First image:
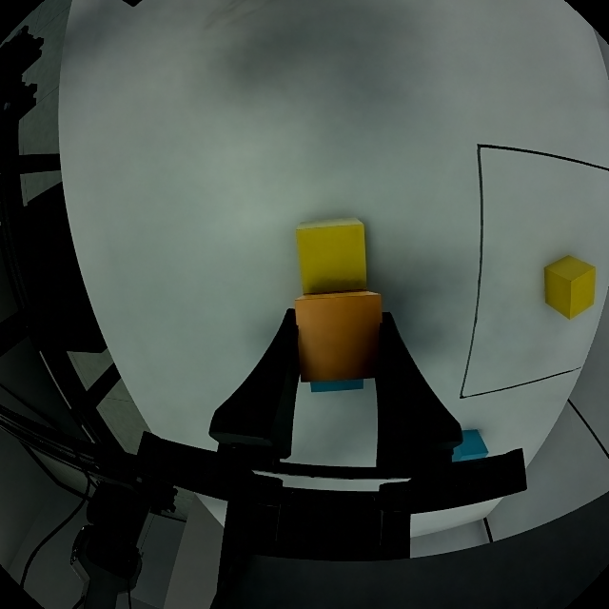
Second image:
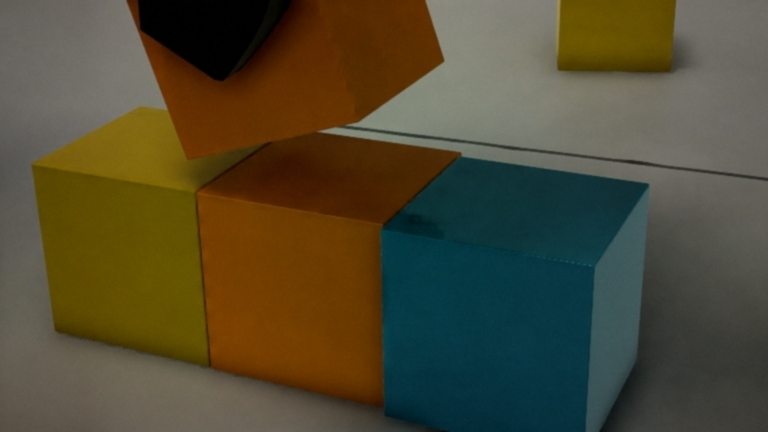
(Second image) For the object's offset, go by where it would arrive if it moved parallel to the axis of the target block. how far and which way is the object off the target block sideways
2.4 mm left
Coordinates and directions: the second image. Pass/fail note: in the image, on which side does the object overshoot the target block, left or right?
Left
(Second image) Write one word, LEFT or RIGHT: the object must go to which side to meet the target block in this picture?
RIGHT
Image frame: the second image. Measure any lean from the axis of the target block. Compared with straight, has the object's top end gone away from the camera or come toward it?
Away
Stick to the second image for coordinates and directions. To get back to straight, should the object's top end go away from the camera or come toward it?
Toward
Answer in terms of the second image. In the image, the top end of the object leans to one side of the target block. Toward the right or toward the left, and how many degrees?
Toward the left, 16.8°
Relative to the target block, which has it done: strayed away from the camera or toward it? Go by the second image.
away
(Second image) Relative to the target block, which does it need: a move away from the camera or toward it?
toward
